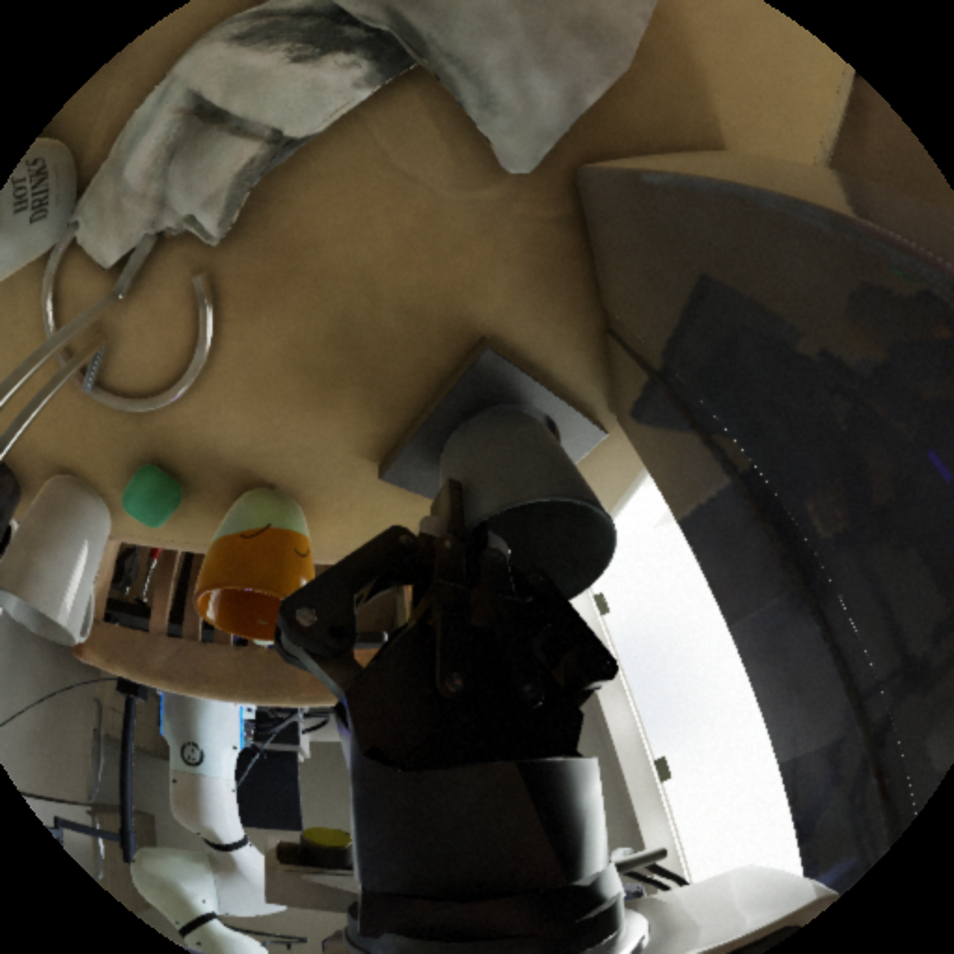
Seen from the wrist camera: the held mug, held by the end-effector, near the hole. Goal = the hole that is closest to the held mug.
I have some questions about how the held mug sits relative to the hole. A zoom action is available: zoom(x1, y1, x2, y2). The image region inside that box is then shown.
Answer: zoom(320, 280, 670, 630)
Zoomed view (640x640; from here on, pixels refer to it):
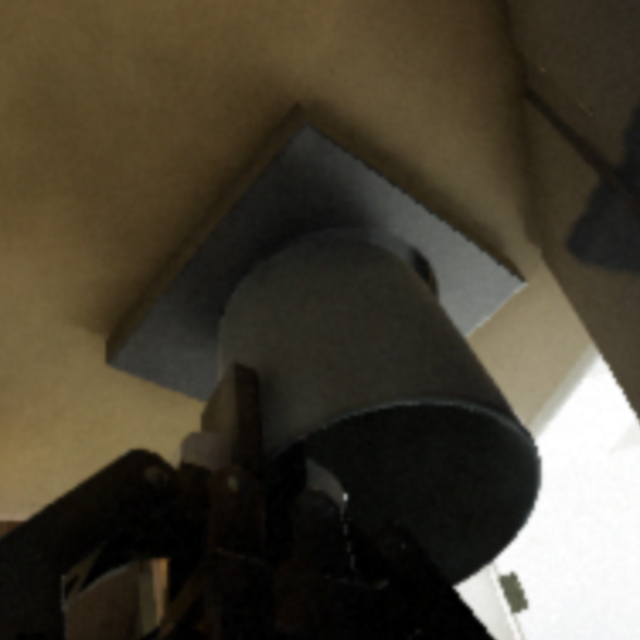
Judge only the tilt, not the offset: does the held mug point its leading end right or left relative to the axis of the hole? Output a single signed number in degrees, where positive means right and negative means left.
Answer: +1
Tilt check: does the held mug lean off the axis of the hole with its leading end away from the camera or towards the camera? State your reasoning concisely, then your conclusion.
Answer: If it were straight, the held mug would be seen about 46° from end-on
It's seen about 36° from end-on
Its tail end leans 46 - 36 = 10° towards the camera, so its leading end points away from the camera
=> Away
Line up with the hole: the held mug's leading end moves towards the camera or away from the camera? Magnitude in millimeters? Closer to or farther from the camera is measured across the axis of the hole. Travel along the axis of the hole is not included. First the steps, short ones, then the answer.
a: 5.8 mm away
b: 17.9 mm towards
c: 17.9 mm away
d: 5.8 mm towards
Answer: Leading end at (327, 334), hole at (331, 321)
Gap along the axis ≈ 11.5 mm
Pushed straight in, it lands at (320, 313)
Its miss has a component of 11.1 px towards the camera
Scale that way ≈ 1.92 px/mm
Offset = 11.1 / 1.92 = 5.8 mm
=> a
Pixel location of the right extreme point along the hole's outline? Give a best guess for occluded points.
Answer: (437, 283)
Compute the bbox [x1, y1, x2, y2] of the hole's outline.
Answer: [219, 227, 438, 398]
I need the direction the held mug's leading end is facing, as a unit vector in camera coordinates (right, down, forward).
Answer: [-0.14, -0.59, 0.79]
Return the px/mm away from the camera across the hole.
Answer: 1.9
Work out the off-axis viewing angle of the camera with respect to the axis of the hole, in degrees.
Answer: 45
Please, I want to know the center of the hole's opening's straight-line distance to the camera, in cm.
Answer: 26.3 cm
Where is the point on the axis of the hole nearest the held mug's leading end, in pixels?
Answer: (339, 342)
